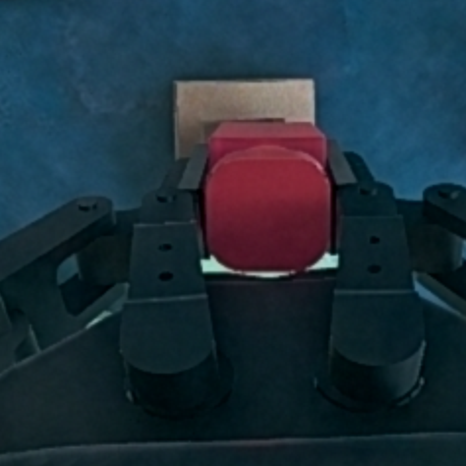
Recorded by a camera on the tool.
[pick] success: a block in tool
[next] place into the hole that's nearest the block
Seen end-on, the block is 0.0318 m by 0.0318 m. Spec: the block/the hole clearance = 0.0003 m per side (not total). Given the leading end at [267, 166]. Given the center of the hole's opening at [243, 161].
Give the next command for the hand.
Tilt the block's tail end 13° right, pivoting on its leading end. Move the block 5.5 mm left and 0.8 mm toward the bottom of the picture. Then guide it straight in.
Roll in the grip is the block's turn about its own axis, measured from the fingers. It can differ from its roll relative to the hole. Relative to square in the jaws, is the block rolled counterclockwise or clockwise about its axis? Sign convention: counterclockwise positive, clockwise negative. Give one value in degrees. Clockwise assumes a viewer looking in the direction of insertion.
-2
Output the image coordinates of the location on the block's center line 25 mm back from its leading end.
[267, 183]
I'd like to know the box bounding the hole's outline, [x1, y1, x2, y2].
[199, 117, 286, 205]
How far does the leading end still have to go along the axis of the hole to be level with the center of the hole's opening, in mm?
Hard to tell when looking along the axis: roughly 2 to 22 mm. A look from the side would help.
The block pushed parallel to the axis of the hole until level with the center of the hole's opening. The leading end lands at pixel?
[258, 159]
